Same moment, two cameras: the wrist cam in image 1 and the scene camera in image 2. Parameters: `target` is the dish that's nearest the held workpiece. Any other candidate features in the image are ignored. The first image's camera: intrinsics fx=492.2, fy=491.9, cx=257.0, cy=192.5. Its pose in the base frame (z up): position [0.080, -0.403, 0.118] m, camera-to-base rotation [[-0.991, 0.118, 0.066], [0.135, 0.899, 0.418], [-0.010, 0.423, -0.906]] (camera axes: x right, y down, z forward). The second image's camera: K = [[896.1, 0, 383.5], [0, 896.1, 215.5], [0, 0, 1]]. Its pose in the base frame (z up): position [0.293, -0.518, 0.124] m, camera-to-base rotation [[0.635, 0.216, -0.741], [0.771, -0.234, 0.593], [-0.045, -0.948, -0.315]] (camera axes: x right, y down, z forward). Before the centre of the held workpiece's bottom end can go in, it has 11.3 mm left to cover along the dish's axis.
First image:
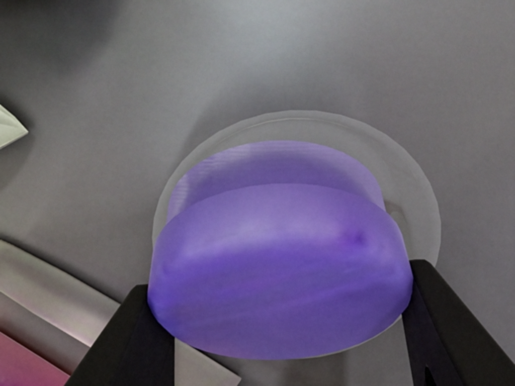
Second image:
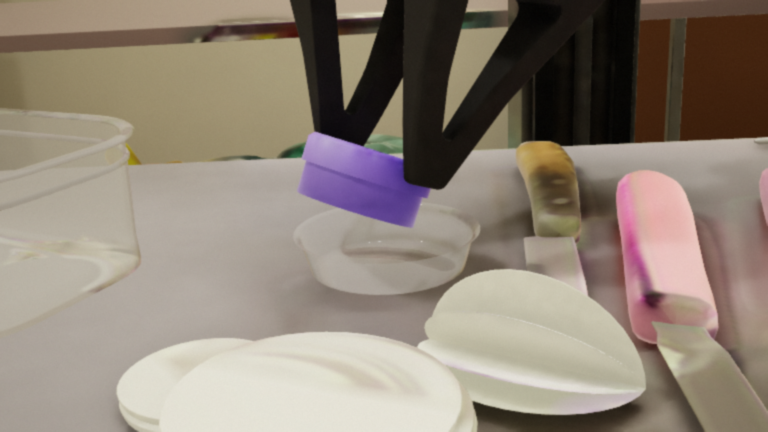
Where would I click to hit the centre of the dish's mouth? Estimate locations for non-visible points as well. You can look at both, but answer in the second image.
(386, 230)

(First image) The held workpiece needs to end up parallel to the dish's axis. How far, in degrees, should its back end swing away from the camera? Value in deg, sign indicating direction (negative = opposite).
-25

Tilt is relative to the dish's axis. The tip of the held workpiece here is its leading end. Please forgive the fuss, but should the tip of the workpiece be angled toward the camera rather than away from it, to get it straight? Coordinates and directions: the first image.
No

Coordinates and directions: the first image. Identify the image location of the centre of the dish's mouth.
(295, 249)

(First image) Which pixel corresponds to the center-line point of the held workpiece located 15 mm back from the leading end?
(279, 291)

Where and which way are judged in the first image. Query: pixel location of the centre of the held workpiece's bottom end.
(275, 215)

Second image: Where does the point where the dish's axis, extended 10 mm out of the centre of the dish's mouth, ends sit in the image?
(385, 200)

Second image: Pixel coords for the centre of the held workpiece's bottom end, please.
(355, 209)

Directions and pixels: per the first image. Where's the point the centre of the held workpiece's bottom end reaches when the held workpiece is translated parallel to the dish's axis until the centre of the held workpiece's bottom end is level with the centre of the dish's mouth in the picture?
(273, 189)

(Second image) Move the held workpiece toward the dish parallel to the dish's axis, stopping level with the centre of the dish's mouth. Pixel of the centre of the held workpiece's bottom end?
(357, 243)

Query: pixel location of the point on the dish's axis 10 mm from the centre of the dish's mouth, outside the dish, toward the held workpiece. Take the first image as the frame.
(298, 276)

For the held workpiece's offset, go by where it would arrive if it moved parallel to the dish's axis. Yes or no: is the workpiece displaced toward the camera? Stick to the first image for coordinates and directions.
Yes

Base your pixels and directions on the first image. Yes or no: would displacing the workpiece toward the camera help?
No

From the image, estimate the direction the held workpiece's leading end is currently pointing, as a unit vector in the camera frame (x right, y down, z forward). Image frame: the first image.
[-0.02, -0.76, 0.65]

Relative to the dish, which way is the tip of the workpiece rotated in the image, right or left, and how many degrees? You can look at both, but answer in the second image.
Left, 20 degrees
